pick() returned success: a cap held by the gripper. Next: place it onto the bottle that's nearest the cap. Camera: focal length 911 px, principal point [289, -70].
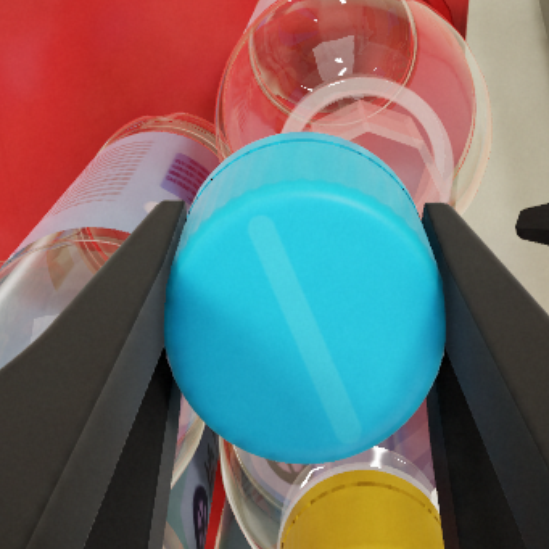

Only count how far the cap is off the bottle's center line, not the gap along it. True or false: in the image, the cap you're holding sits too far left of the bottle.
True

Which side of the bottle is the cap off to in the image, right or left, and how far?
Left, 10.3 mm

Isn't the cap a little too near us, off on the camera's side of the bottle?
Yes
